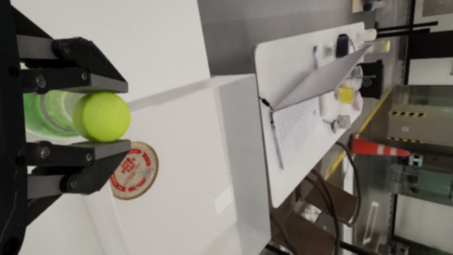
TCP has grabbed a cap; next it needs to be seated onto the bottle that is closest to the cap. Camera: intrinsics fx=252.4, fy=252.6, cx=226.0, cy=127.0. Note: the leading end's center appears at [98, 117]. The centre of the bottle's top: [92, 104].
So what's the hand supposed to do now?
Tilt the cap's rear end 6° toward the bottom of the picture, pivoting on its leading end. Move the cap 7.3 mm toward the top of the picture and 0.6 mm further from the camera. Then slide it straight on.
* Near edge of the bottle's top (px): [70, 100]
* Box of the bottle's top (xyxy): [70, 84, 112, 124]
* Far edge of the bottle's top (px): [112, 107]
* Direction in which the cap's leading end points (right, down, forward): [-0.79, -0.01, 0.62]
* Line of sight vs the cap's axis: 25°
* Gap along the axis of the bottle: 12.7 mm
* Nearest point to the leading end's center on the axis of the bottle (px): [101, 105]
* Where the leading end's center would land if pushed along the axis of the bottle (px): [89, 115]
